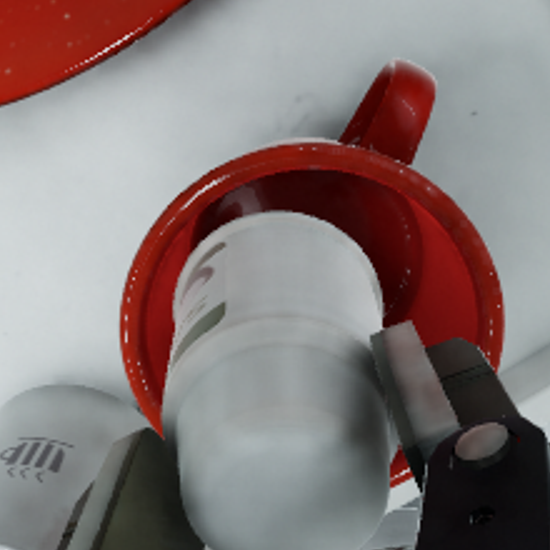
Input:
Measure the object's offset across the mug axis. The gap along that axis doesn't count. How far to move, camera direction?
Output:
10.3 mm away from the camera.
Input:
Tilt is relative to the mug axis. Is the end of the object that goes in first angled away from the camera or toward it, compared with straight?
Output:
toward
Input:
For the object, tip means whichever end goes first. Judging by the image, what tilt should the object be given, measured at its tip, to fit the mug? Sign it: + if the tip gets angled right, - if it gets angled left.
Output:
2°
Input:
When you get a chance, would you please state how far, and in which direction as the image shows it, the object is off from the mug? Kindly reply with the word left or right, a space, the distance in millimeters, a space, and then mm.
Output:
left 7.8 mm
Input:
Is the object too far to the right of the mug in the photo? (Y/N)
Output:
N
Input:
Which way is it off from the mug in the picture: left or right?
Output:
Left
